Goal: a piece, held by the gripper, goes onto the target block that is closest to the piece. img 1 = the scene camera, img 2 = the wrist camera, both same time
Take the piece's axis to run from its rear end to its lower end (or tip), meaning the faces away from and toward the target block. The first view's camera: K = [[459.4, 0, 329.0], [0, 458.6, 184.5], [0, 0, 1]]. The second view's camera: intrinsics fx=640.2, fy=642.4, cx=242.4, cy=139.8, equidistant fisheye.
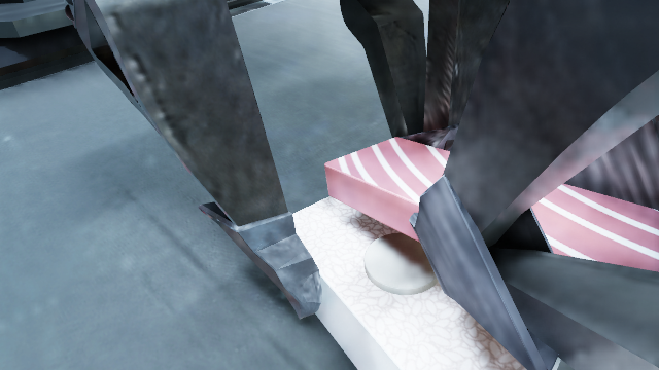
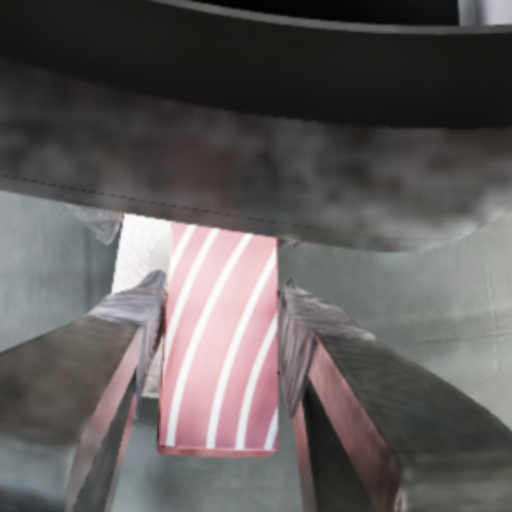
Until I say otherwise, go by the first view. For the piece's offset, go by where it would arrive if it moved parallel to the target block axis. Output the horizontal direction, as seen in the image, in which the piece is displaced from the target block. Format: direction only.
right
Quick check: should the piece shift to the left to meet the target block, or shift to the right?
It should shift to the left.
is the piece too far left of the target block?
no
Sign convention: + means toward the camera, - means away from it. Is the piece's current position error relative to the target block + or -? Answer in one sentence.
The error is +.
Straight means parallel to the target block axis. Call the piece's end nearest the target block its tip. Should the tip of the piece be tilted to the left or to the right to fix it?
The tip should be tilted to the left.
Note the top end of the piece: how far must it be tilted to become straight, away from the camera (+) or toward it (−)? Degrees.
-11°
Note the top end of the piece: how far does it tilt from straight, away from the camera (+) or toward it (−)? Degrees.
11°
